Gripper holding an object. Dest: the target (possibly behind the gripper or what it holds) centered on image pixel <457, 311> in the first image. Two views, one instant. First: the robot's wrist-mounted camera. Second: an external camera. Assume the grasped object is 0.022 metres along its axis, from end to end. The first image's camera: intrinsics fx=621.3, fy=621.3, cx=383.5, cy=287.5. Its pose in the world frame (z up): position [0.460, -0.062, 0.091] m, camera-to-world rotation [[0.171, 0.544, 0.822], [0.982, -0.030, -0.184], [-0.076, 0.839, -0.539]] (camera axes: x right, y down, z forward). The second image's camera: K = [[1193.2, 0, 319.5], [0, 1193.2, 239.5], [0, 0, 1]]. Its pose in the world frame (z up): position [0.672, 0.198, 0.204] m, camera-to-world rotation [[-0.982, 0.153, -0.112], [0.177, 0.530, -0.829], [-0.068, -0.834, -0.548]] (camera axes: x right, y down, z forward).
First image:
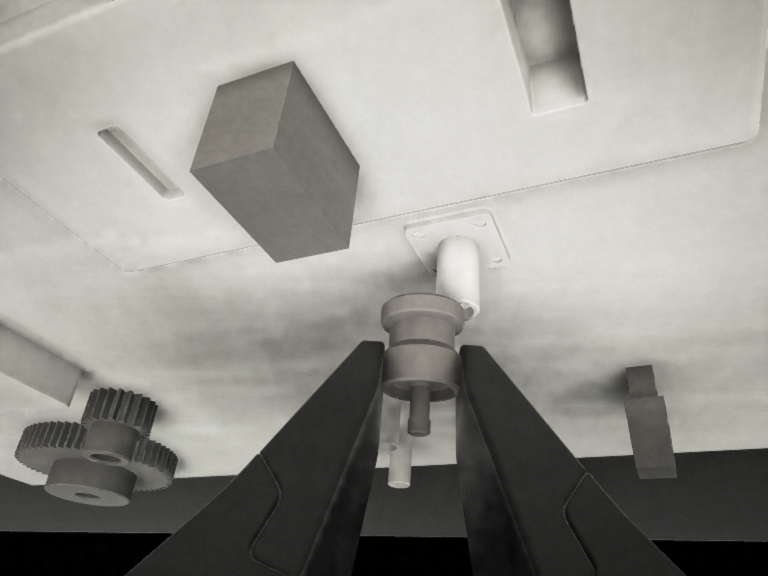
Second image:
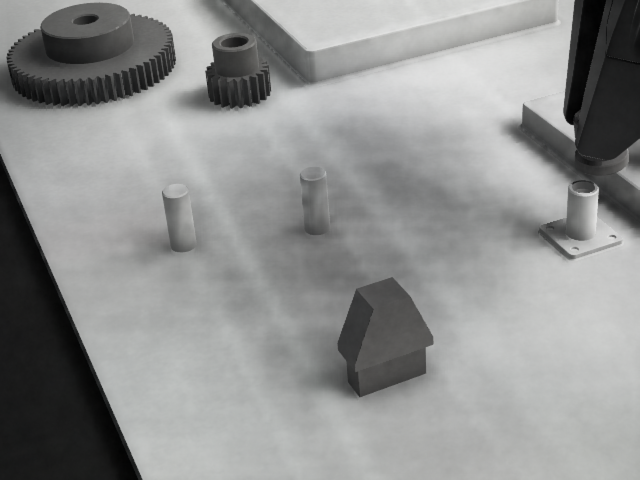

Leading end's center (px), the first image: (422, 309)
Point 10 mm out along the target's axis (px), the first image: (456, 359)
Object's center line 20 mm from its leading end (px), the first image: (419, 421)
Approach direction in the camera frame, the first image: [0.08, -0.84, 0.54]
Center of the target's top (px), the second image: (583, 187)
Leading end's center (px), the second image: (601, 162)
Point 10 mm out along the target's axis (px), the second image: (585, 155)
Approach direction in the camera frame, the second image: [0.07, 0.83, 0.55]
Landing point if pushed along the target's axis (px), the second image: (600, 173)
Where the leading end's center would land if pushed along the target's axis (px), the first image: (423, 292)
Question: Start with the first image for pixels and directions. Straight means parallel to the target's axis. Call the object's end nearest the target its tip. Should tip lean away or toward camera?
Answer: away
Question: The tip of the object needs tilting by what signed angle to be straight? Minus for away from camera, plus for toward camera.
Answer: -7°
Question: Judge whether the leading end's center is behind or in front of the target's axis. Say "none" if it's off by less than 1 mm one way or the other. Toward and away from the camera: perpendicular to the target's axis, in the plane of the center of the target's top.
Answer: In front
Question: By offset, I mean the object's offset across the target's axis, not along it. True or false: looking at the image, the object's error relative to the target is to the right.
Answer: False
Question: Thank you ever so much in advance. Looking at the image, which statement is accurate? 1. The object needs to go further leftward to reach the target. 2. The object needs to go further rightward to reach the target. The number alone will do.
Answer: 2
